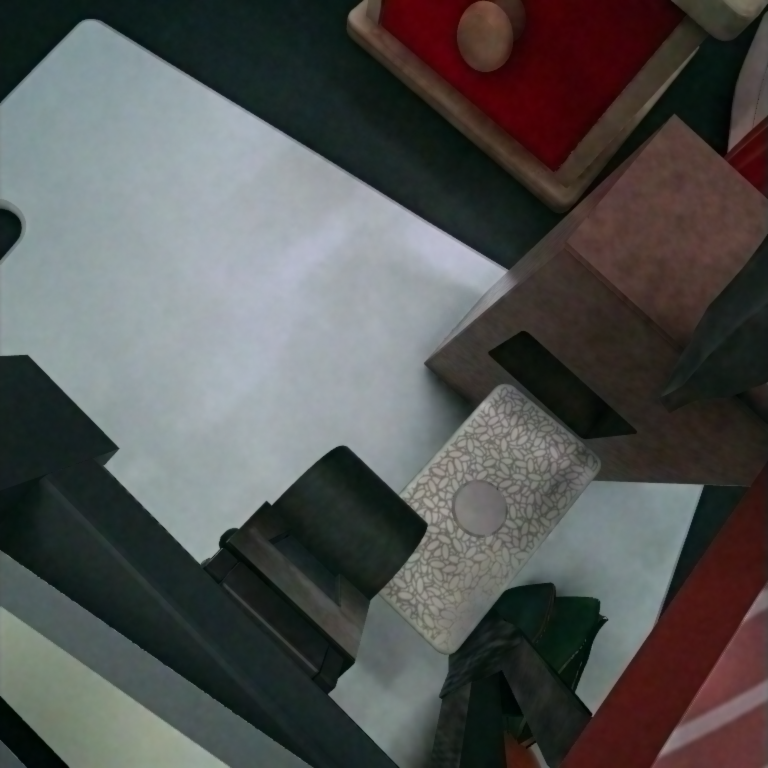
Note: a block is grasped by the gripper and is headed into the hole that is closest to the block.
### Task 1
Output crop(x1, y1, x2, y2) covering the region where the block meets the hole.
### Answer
crop(290, 270, 740, 720)
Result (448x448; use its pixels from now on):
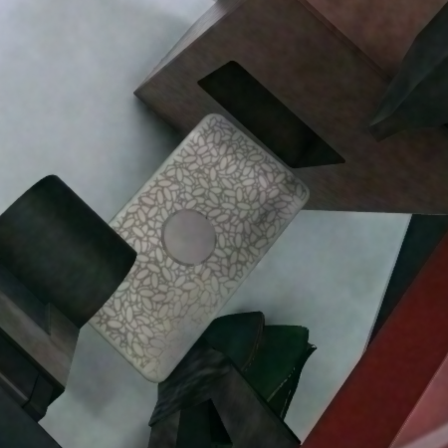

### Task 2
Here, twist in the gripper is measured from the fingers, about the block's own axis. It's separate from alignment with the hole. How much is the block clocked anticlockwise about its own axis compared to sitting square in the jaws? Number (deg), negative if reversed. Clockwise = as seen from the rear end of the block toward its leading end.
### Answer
10.6

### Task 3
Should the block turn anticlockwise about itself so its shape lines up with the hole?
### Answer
no

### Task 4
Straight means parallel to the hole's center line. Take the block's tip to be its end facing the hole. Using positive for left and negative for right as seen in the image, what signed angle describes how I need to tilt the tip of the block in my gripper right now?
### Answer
2.0°

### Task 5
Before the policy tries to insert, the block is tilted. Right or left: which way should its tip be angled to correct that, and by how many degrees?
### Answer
Left, 2.0 degrees

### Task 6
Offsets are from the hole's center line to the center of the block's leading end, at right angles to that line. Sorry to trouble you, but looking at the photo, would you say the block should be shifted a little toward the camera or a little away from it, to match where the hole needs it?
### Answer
toward

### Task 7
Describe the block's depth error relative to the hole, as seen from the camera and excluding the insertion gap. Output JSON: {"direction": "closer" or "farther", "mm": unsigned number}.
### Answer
{"direction": "farther", "mm": 9.8}

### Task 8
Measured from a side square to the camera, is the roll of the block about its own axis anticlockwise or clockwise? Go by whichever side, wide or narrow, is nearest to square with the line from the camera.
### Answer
clockwise
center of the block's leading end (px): (251, 155)
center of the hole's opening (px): (265, 119)
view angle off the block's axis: 68.2°
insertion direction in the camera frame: [0.64, -0.72, 0.25]
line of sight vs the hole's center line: 63.4°
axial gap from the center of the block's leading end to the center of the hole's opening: 8.9 mm
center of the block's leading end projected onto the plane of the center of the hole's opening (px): (265, 135)
